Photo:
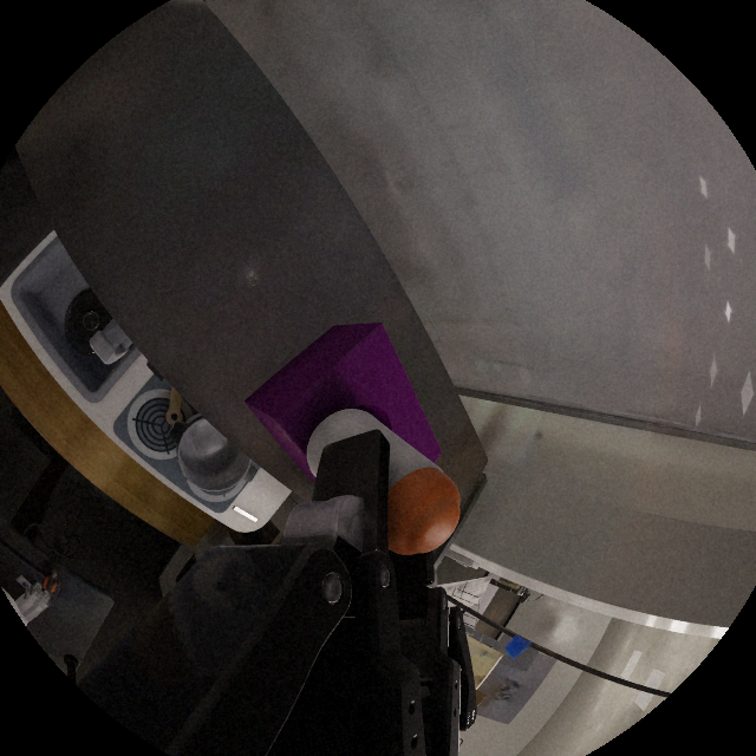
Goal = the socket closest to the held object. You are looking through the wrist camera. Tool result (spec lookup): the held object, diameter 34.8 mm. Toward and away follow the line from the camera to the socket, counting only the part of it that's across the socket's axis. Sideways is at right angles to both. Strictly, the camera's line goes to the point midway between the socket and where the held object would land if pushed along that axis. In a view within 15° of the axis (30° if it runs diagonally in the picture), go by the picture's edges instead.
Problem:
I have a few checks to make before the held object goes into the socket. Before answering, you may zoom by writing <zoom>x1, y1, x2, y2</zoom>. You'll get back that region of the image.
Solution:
<zoom>170, 270, 540, 640</zoom>
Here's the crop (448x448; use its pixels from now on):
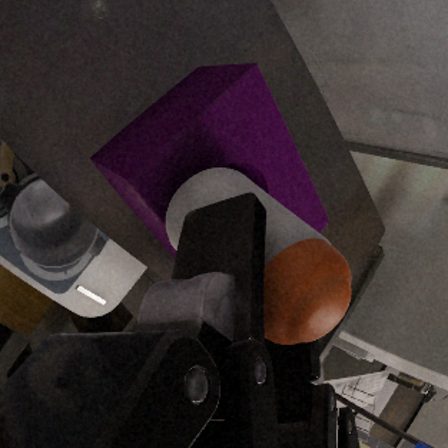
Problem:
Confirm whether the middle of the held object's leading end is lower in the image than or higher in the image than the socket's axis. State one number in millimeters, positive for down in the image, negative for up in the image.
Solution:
5.1
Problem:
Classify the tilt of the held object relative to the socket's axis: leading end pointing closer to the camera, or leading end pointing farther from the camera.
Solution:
Farther
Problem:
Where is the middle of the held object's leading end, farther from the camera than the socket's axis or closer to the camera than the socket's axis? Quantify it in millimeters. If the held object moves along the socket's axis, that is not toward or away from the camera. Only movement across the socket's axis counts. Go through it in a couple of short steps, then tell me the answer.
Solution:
Leading end at (209, 211), socket at (235, 207)
Gap along the axis ≈ 3.8 mm
Pushed straight in, it lands at (203, 208)
Its miss has a component of 29.5 px closer to the camera
Scale that way ≈ 2.04 px/mm
Offset = 29.5 / 2.04 = 14.5 mm
Final answer: Closer, 14.5 mm
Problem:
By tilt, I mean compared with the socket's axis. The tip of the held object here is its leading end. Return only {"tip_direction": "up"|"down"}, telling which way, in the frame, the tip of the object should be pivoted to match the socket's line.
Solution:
{"tip_direction": "down"}
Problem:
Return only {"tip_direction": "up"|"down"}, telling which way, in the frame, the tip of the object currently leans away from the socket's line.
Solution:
{"tip_direction": "up"}
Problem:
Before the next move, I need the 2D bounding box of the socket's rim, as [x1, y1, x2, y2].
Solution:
[197, 162, 268, 250]
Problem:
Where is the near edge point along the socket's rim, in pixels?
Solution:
(202, 192)
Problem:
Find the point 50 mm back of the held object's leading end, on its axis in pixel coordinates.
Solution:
(302, 295)
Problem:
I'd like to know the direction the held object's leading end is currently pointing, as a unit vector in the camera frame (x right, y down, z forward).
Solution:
[-0.55, -0.26, 0.80]
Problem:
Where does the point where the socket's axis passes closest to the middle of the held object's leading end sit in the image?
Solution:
(242, 210)
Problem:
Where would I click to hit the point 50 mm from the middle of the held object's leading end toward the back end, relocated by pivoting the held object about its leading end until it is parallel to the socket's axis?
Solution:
(326, 261)
